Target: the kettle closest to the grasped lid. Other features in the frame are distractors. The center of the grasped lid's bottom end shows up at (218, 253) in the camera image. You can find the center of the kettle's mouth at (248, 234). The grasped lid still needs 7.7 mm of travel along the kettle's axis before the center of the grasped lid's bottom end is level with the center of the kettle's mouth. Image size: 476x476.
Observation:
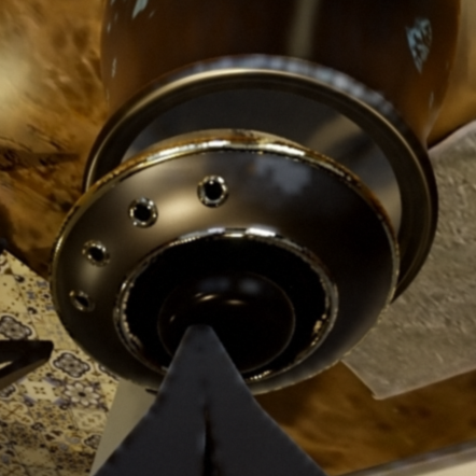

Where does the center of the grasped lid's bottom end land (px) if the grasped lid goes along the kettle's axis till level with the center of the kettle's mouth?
(222, 234)
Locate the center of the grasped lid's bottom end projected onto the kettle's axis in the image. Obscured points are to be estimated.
(246, 253)
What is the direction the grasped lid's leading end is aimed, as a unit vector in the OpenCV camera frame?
[-0.01, -0.62, 0.79]
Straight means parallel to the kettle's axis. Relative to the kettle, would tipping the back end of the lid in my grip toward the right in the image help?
No
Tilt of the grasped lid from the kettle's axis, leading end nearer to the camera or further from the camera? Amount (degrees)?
1 degree further
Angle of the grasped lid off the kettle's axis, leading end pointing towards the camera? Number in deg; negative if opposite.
-1
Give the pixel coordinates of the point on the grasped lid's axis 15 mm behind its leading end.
(222, 295)
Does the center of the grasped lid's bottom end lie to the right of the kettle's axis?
no
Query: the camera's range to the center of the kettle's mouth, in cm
13.7 cm
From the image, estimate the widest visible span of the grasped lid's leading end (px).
281
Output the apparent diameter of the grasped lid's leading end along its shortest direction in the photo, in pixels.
216
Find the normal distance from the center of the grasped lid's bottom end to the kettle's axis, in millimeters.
7.0
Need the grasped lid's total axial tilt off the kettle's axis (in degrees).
10
